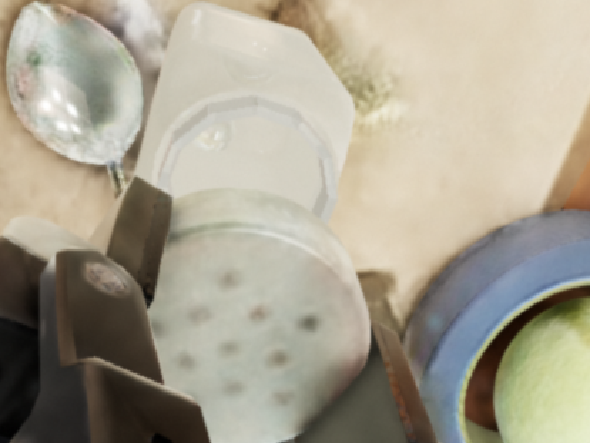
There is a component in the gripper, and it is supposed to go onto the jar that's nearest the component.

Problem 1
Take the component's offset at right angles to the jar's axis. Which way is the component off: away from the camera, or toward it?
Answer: away
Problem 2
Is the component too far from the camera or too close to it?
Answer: Too far from the camera, by 6.4 mm.
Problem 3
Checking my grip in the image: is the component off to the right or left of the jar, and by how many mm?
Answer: Left, 4.6 mm
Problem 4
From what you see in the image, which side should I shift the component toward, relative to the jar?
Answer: The right
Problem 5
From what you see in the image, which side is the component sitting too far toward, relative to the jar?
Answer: The left
